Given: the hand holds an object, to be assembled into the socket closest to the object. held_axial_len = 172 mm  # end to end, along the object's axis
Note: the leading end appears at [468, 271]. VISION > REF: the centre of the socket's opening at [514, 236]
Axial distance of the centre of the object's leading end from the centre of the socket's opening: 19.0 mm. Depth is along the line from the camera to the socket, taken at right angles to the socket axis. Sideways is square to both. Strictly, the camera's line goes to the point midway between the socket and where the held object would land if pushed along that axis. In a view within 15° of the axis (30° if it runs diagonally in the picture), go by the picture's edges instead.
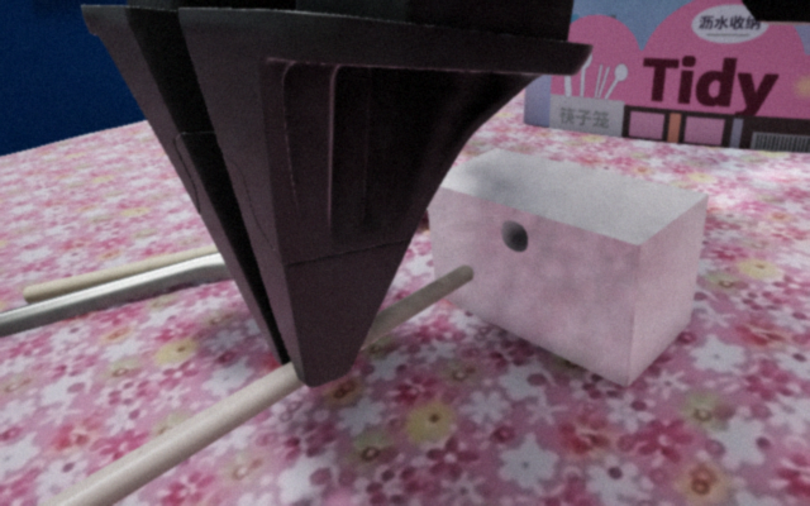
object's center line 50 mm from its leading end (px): [308, 366]
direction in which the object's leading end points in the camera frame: [0.74, -0.39, 0.55]
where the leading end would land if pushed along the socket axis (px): [515, 243]
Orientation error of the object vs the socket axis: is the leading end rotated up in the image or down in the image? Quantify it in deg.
0°
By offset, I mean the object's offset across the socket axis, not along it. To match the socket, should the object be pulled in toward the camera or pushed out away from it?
Pulled in
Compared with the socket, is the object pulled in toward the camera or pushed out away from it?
Pushed out
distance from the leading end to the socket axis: 2.2 mm
